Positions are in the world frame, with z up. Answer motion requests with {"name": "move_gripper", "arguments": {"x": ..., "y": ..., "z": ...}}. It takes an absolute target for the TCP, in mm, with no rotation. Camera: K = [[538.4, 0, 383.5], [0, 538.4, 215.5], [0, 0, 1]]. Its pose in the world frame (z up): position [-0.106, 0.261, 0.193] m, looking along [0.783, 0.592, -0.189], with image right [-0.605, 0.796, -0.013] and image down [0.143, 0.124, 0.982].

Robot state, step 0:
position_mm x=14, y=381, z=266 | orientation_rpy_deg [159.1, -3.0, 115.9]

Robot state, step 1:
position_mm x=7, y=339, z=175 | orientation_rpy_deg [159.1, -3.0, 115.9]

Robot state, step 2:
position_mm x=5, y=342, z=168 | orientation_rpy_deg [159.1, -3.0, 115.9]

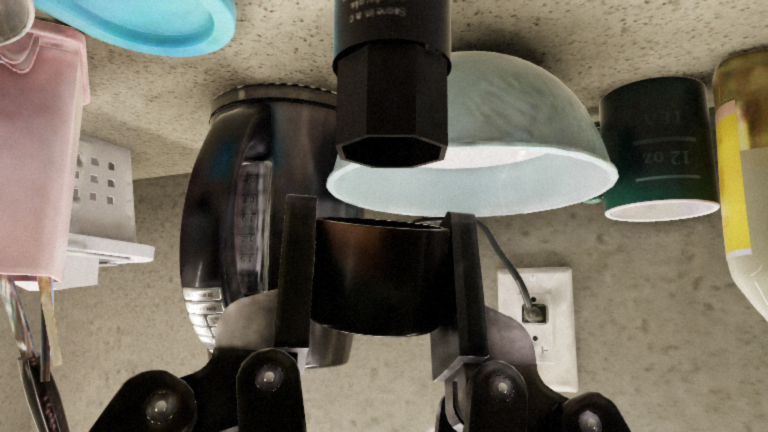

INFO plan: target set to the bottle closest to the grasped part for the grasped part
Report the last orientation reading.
[159.1, -3.0, 115.9]

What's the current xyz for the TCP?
x=5, y=342, z=168

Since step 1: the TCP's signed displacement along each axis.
x=-2, y=3, z=-7

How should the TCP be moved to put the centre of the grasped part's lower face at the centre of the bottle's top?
{"name": "move_gripper", "arguments": {"x": -1, "y": 340, "z": 152}}
